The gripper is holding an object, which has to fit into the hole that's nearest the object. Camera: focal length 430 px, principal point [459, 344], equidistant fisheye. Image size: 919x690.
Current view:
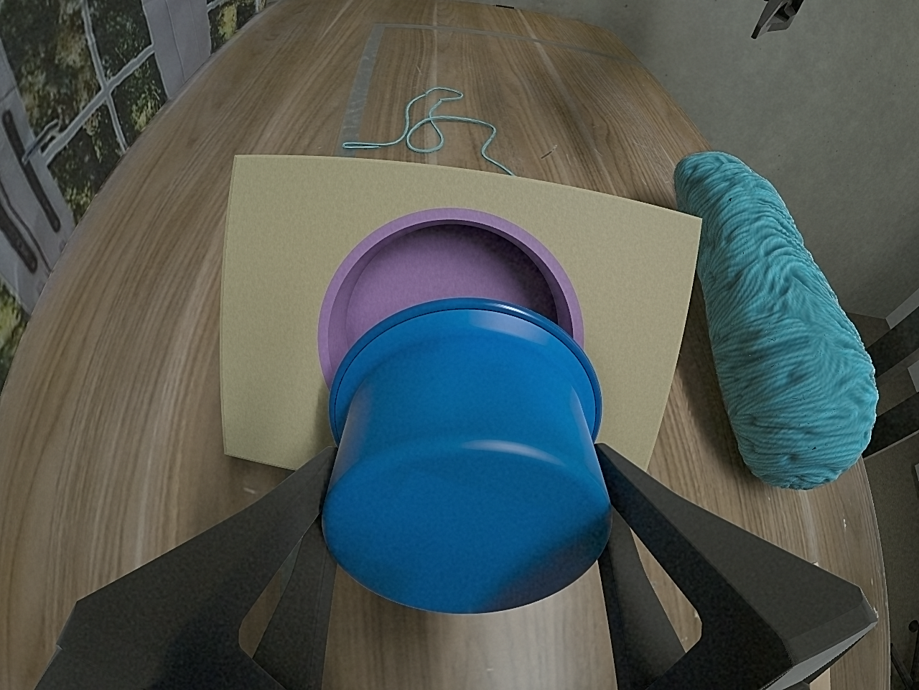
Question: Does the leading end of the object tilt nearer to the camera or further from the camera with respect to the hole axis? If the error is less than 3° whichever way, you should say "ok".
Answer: Nearer

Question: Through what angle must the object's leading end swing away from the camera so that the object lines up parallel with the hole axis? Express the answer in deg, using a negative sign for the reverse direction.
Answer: +15

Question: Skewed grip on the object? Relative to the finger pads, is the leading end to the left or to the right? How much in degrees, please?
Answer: 0°

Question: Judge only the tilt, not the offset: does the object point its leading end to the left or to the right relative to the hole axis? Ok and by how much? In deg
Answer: Left, 1°

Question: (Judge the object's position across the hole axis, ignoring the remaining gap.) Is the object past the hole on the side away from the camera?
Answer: Yes

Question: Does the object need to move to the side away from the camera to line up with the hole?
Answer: No

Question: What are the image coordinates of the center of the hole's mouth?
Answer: [449, 347]

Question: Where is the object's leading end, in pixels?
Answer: [465, 425]

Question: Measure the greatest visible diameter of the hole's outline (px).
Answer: 245 px

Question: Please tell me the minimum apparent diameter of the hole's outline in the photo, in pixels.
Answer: 239 px

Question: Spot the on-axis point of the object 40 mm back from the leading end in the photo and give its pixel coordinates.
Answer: [467, 532]

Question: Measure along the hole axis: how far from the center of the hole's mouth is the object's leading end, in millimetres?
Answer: Can't tell exactly when looking along the axis: probably 17 to 32 mm. A side view would settle it.

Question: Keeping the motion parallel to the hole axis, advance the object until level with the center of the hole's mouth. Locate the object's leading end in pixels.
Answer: [465, 402]

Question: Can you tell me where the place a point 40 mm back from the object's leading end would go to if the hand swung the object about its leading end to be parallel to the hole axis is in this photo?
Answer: [466, 498]
